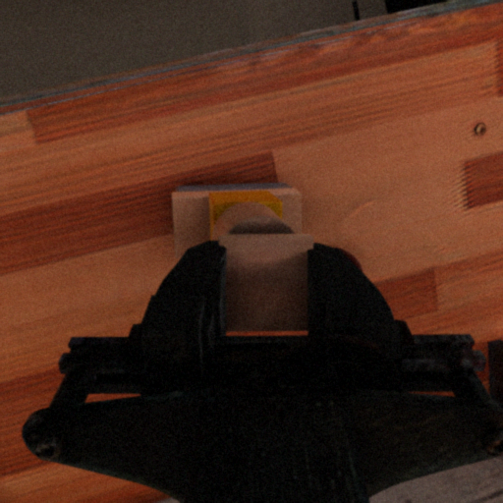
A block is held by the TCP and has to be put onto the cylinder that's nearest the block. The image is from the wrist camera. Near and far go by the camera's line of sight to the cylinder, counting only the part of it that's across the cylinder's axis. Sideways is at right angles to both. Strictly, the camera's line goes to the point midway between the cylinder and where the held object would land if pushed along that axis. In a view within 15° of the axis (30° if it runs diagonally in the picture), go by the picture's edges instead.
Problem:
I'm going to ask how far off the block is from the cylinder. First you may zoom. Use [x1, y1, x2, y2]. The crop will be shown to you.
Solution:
[200, 200, 370, 370]
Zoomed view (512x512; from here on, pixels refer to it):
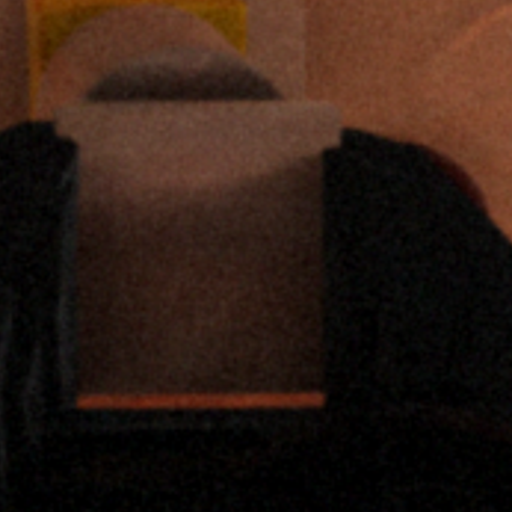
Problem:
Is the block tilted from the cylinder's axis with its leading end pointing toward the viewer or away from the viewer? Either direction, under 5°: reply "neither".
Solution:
Away
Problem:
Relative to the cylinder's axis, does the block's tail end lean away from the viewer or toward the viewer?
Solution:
Toward
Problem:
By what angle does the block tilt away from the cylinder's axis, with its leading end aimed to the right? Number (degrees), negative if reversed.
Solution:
3
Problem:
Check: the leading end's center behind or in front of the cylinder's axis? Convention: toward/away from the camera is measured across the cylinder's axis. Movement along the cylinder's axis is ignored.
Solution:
Behind
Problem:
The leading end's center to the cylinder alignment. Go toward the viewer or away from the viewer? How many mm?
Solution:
Toward, 5 mm
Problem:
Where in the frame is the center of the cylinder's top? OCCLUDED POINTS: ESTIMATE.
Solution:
(180, 173)
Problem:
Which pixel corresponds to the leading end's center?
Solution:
(196, 233)
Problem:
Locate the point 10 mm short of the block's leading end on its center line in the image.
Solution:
(198, 246)
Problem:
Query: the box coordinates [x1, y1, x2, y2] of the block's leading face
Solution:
[63, 99, 327, 363]
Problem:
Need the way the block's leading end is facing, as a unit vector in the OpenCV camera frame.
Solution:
[0.01, -0.09, 1.00]
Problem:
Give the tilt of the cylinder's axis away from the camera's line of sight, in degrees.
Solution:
19°
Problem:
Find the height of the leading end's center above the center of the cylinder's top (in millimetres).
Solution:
6 mm
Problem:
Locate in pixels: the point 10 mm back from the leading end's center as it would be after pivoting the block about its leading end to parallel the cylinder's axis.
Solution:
(212, 263)
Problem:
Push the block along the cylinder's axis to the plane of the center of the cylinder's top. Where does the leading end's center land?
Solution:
(187, 217)
